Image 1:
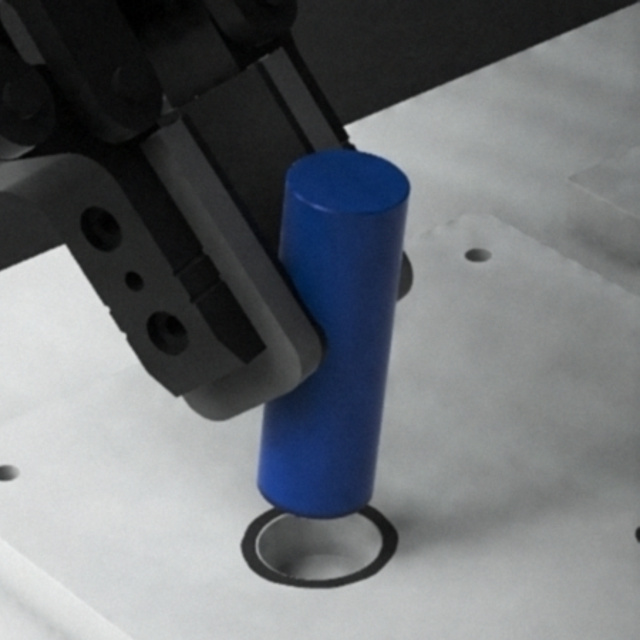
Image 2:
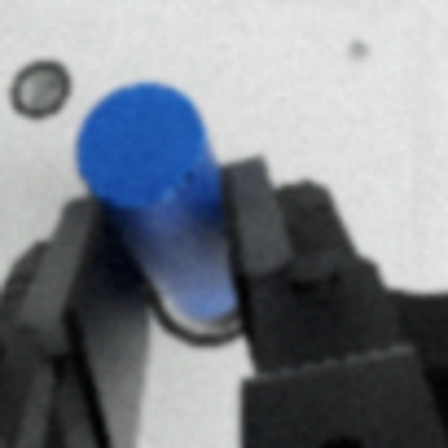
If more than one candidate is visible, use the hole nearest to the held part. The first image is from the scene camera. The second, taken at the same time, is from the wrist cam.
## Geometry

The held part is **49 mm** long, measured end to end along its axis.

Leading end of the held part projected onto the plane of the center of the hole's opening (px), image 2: (210, 280)
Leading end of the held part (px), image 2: (204, 269)
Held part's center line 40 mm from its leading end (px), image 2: (154, 171)
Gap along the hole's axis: 9.3 mm
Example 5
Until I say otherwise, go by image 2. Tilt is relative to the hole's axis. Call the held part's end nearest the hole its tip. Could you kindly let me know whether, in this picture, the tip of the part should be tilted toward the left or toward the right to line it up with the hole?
The tip should be tilted toward the left.
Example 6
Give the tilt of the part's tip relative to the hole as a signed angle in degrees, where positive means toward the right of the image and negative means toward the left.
+3°
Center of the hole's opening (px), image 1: (319, 542)
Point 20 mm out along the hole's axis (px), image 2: (196, 254)
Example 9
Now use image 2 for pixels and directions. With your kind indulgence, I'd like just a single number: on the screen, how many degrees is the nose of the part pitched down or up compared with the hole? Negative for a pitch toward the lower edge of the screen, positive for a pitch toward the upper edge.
-6°
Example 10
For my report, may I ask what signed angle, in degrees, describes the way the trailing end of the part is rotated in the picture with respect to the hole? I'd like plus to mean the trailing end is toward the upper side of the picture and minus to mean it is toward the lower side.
+6°
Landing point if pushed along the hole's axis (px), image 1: (316, 543)
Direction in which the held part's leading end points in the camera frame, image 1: [-0.05, 0.82, 0.57]
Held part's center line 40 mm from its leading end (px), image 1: (341, 239)
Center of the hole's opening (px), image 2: (209, 279)
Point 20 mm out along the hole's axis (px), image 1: (314, 421)
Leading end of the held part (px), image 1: (314, 487)
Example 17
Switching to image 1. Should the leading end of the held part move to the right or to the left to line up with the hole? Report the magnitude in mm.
Right, 0.3 mm
